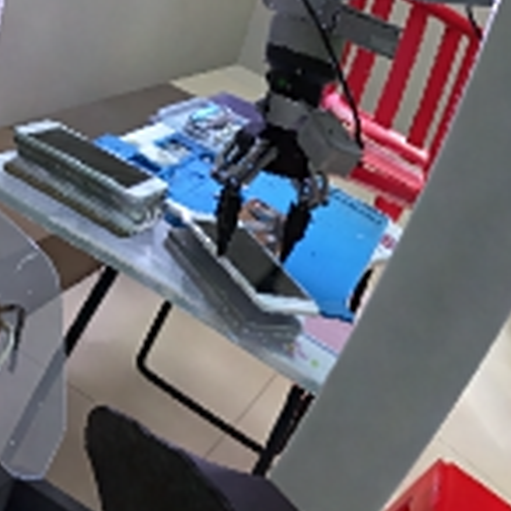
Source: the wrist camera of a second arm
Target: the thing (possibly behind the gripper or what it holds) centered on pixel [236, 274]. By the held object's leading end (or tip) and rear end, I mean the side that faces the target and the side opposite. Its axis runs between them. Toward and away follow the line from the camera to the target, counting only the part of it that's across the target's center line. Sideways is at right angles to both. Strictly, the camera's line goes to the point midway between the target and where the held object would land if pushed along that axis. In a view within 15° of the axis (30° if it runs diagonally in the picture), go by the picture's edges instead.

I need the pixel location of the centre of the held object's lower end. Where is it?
(247, 263)

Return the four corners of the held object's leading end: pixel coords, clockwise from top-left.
(176, 215), (234, 224), (321, 318), (261, 312)

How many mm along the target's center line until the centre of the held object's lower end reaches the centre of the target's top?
Unclear at this size: roughly 4 to 90 mm. A closer look would help.

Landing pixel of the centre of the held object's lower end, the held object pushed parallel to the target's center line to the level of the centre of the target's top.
(241, 276)

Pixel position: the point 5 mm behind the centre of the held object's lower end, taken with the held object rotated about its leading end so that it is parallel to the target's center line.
(249, 259)

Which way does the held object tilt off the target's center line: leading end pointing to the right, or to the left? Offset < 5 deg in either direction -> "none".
none

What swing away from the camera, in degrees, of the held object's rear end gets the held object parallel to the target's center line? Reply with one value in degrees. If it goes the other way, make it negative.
0

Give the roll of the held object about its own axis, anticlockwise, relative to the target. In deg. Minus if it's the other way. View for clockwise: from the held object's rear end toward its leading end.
0

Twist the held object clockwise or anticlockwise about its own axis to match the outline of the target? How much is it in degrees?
0 deg
